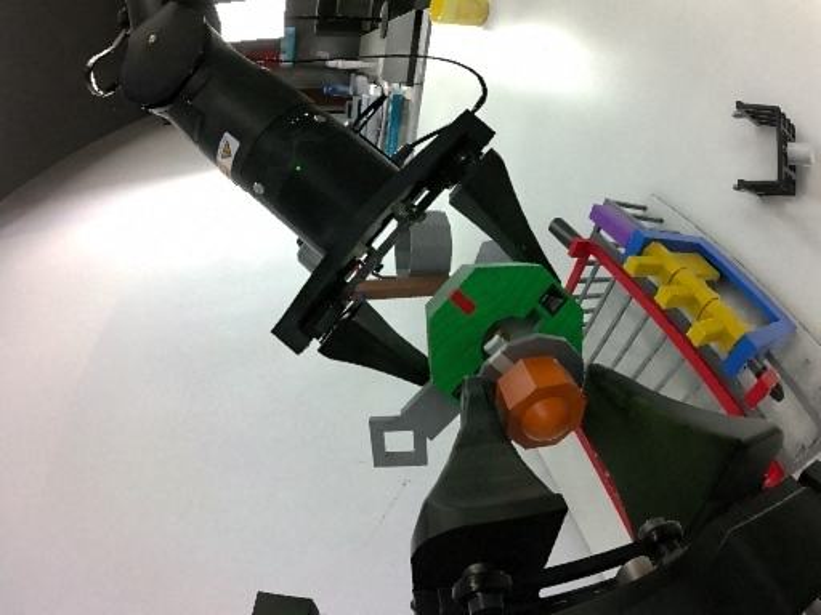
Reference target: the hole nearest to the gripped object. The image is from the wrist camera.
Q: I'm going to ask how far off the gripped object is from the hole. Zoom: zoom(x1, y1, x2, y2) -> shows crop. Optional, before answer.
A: zoom(450, 270, 620, 440)
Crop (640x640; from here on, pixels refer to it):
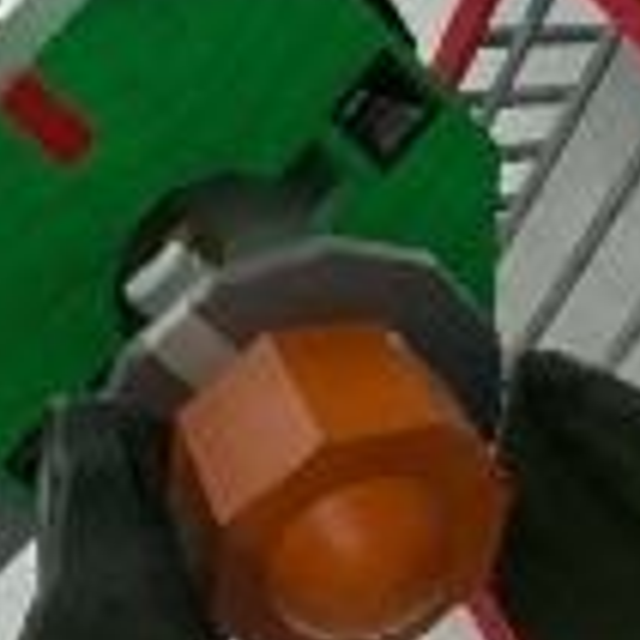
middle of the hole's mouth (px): (228, 287)
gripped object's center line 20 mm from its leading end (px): (320, 473)
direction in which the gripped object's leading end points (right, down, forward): [-0.03, -0.40, 0.92]
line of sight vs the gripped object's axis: 37.2°
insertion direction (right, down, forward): [-0.01, -0.14, 0.99]
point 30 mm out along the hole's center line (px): (317, 369)
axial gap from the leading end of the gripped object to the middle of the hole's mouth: 12.4 mm
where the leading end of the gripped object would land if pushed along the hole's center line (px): (227, 322)
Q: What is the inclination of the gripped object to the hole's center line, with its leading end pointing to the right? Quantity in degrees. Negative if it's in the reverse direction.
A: -1.3
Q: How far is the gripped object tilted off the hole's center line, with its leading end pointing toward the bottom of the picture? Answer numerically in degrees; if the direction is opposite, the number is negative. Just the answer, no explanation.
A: -15.3
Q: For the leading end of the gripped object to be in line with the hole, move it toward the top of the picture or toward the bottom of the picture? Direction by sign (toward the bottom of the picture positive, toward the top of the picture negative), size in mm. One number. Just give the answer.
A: -4.0
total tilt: 15.4°
